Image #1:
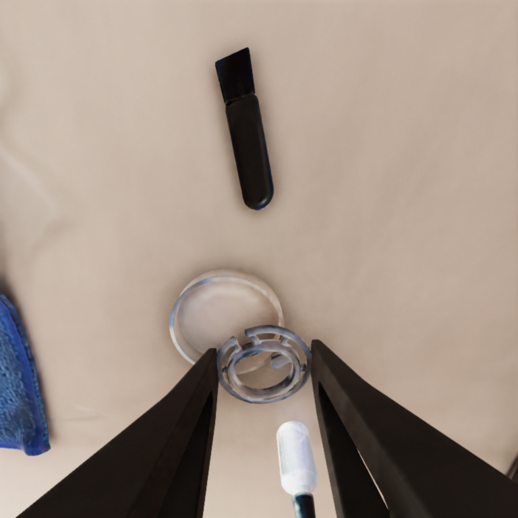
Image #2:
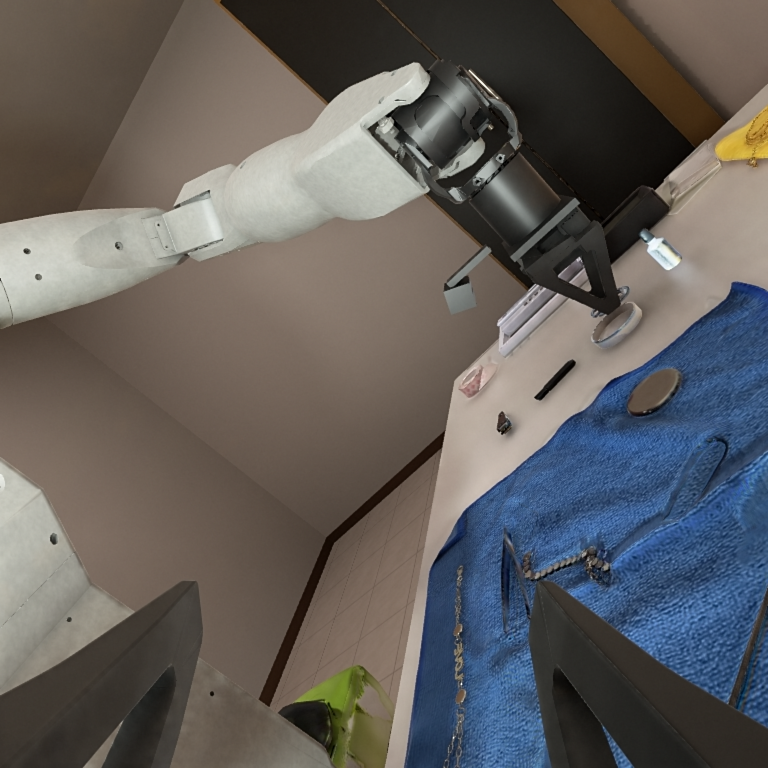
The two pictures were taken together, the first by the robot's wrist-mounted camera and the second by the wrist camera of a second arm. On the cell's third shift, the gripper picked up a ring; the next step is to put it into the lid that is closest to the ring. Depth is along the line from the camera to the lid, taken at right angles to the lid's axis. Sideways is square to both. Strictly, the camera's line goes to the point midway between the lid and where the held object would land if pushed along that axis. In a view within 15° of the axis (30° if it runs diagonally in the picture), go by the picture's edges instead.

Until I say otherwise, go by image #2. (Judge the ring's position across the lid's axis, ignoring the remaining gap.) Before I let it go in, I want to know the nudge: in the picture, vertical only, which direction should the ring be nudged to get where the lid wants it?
Down

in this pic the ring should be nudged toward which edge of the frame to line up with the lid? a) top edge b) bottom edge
b

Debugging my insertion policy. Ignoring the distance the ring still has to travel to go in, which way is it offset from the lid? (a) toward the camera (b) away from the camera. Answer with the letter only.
b

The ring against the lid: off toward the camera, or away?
away

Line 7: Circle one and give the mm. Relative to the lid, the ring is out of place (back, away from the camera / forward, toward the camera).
Back, away from the camera, 14.3 mm

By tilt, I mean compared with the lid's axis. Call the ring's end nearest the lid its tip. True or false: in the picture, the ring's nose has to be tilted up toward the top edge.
True

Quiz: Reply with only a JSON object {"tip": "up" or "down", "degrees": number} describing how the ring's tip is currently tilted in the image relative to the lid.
{"tip": "down", "degrees": 4}
